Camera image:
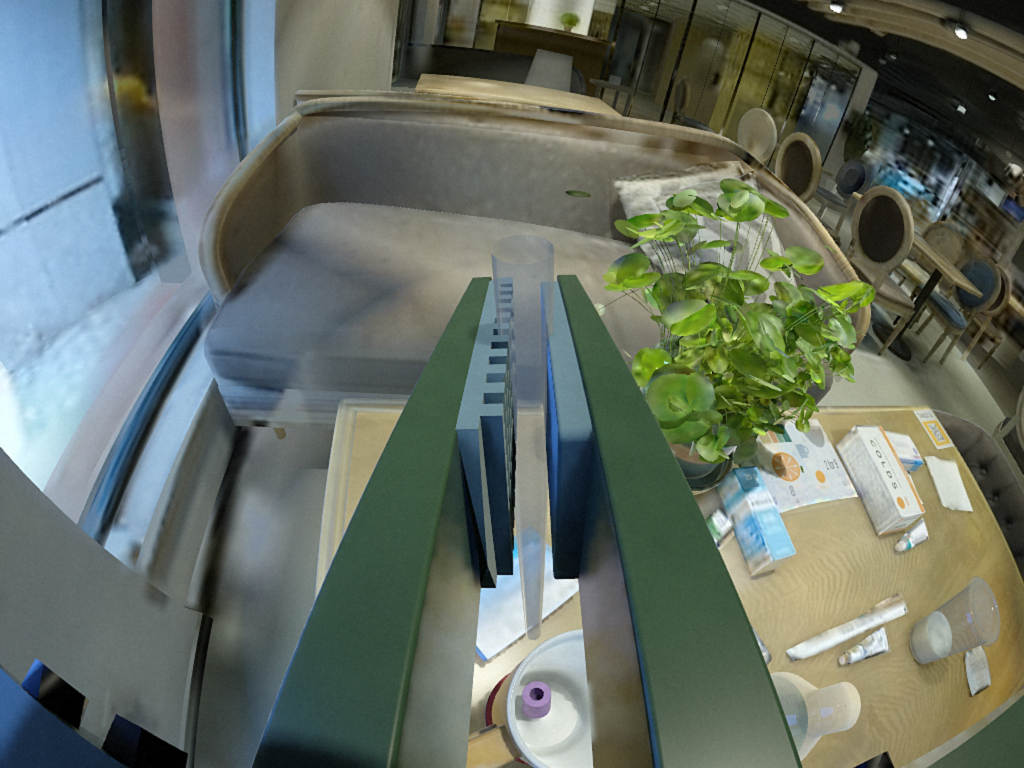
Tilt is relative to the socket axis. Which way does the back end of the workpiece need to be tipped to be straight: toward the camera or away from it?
The back end needs to be tipped away from the camera.
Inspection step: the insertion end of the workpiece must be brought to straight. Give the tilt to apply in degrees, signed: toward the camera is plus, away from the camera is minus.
12°
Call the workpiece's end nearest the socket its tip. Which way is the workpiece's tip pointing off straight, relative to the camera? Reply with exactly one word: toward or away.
away
